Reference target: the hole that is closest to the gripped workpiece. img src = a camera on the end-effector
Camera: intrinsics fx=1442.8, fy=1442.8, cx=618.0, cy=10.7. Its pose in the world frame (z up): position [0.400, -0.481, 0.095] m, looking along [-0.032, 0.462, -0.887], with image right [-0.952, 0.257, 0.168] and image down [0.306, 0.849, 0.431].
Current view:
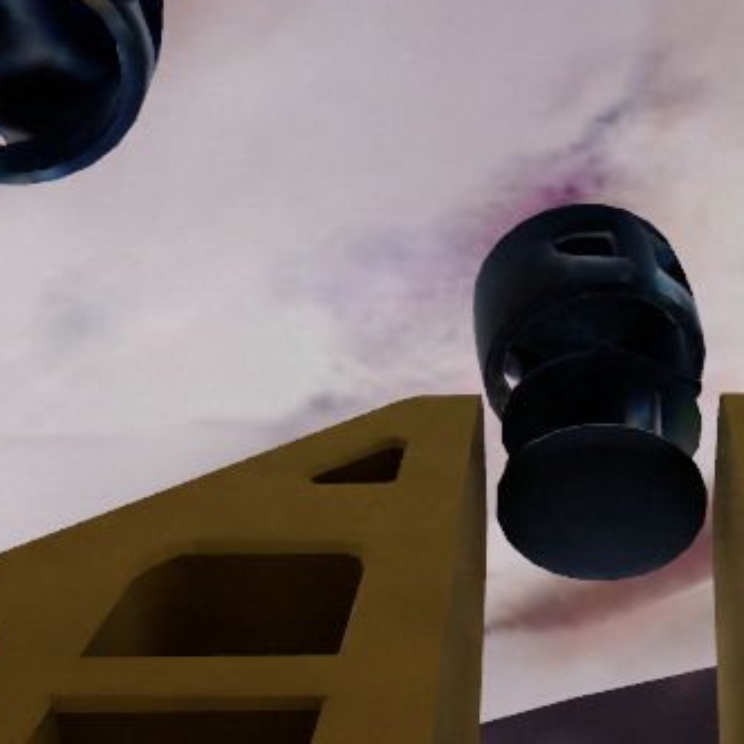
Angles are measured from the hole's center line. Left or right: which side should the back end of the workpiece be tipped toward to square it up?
Right

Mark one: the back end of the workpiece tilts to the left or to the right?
left

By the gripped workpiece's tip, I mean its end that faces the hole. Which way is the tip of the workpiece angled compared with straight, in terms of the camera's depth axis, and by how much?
Toward the camera, 4°

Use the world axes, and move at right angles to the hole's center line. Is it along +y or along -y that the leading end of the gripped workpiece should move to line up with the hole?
+y

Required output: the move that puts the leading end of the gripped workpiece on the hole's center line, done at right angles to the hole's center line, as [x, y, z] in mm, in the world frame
[-0.2, 2.7, 0.0]

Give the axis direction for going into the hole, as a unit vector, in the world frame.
[0.00, 0.00, -1.00]

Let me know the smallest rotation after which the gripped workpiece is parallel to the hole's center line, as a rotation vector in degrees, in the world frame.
[3, -10, 0]
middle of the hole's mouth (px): (597, 373)
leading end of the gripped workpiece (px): (601, 420)
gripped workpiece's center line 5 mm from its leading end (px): (601, 481)
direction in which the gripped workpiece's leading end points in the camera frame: [-0.01, -0.52, 0.85]
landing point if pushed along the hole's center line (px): (584, 346)
